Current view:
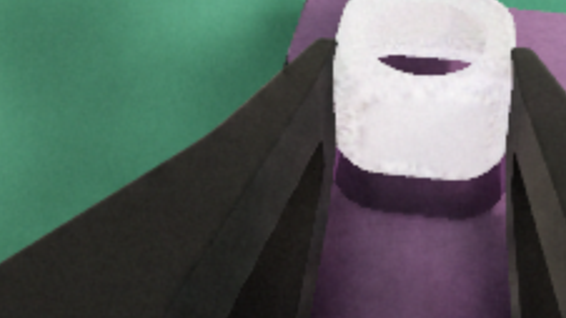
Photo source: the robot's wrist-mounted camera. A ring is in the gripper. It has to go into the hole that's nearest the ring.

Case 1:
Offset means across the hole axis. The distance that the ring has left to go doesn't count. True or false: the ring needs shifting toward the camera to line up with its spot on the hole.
False
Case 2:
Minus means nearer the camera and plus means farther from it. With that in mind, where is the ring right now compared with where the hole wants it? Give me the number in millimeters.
-4 mm
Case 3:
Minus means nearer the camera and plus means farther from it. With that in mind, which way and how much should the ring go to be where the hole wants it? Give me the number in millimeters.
+4 mm
